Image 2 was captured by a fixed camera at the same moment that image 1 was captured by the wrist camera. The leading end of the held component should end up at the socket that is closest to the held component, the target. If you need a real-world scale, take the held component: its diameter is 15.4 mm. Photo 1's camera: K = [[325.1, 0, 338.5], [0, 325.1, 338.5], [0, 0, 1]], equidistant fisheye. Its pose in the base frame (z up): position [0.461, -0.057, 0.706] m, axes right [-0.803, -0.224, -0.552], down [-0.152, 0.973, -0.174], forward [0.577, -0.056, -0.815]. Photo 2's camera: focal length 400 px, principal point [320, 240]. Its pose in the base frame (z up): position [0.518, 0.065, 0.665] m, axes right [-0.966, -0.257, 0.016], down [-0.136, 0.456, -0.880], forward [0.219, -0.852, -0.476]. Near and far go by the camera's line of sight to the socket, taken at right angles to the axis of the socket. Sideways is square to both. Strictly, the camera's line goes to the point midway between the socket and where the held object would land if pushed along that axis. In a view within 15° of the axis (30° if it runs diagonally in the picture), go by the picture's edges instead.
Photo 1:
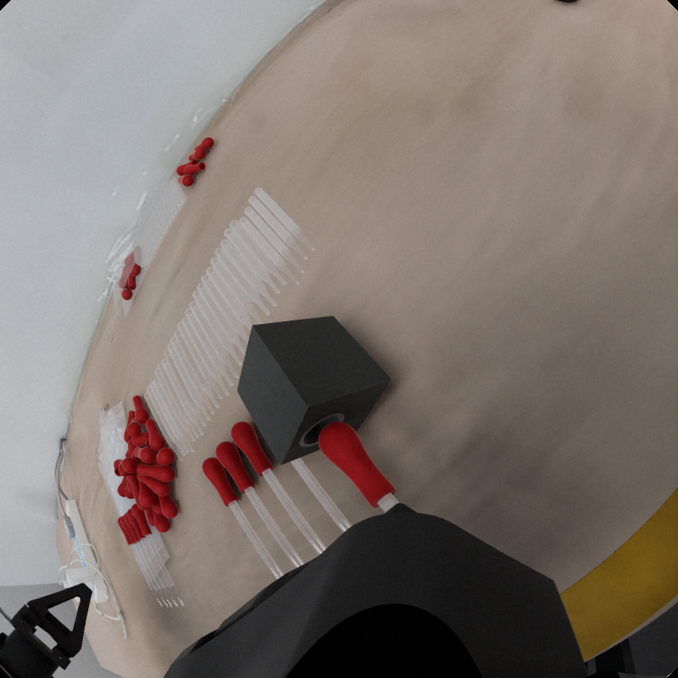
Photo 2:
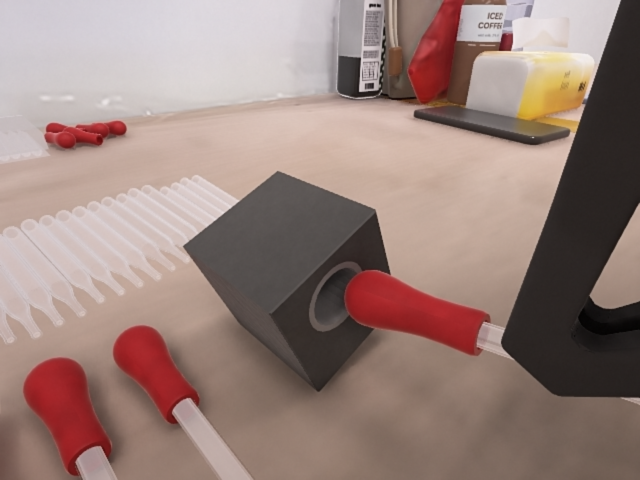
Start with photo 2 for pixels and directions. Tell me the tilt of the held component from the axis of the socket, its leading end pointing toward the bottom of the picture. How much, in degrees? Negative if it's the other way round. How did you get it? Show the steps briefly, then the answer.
Leading end at [350, 290]
30 mm back along its center line: [450, 324]
If it were straight, that would be at [442, 345]
The difference has a component of 22.2 px toward the top of the picture
At about 4.18 px/mm, that's 22.2 / 4.18 = 5.3 mm
Its back end leans asin(5.3 / 30) = 10° that way, so its leading end points toward the bottom of the picture
Answer: 10
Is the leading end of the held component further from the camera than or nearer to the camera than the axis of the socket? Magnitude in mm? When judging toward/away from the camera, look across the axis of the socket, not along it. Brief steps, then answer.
Photo 2: leading end at [350, 290], socket at [337, 296]
Photo 1: leading end at [327, 427], socket at [322, 430]
Let g be the gap along the axis, d the offset away from photo 2's camera, and s the offset downward in photo 2
s ≈ -3.3 mm
In photo 2 it looks 2.1 mm out along the axis: 0.84 g + 0.55 d + 0.01 s = 2.1
In photo 1 it looks 2.5 mm across the axis (right is positive): 0.97 d - 0.23 s = 2.5
Solving: g = 1.4 mm, d = 1.8 mm
Answer: further, 1.8 mm
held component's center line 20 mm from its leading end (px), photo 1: [356, 463]
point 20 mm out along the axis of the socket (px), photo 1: [350, 468]
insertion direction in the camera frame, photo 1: [-0.57, -0.64, 0.52]
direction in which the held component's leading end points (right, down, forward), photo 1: [-0.54, -0.52, 0.66]
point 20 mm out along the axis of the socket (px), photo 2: [394, 332]
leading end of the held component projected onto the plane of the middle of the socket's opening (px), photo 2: [346, 288]
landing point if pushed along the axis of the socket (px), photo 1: [325, 425]
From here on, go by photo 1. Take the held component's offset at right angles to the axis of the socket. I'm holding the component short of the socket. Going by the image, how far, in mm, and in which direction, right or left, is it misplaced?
2.5 mm, right
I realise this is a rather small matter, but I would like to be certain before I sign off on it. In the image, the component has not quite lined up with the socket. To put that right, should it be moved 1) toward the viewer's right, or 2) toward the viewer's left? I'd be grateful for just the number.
2
